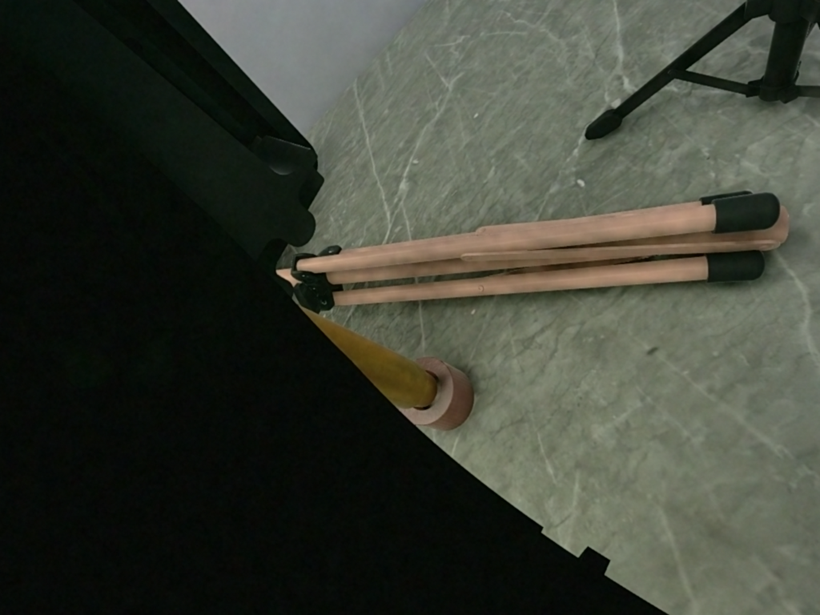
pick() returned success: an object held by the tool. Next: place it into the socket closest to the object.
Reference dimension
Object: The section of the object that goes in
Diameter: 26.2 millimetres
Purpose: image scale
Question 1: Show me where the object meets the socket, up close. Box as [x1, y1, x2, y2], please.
[330, 300, 480, 450]
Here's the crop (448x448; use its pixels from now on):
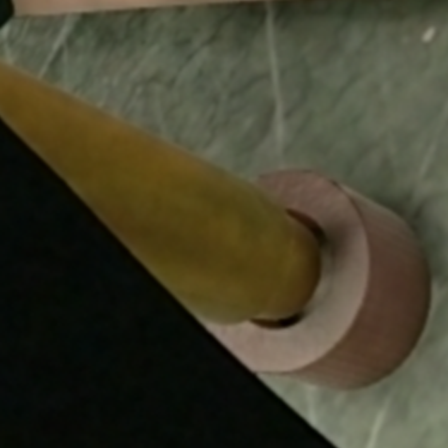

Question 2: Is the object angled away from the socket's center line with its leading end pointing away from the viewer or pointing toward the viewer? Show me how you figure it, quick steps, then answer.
Leading end at x=278, y=268
50 mm back along its center line: x=155, y=225
If it were straight, that would be at x=147, y=219
The difference has a component of 9.8 px toward the viewer
At about 3.88 px/mm, that's 9.8 / 3.88 = 2.5 mm
Its rear end leans asin(2.5 / 50) = 3° that way, so its leading end points away from the viewer
=> Away

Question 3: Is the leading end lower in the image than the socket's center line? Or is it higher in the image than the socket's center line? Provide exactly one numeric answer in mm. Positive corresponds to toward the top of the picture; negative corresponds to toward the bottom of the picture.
-0.1

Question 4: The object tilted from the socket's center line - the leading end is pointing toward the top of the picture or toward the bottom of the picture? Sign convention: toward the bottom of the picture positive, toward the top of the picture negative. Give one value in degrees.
-1
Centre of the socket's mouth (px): x=278, y=267
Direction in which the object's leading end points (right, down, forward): [0.51, 0.34, 0.79]
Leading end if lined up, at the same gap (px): x=272, y=265
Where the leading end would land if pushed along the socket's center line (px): x=284, y=270
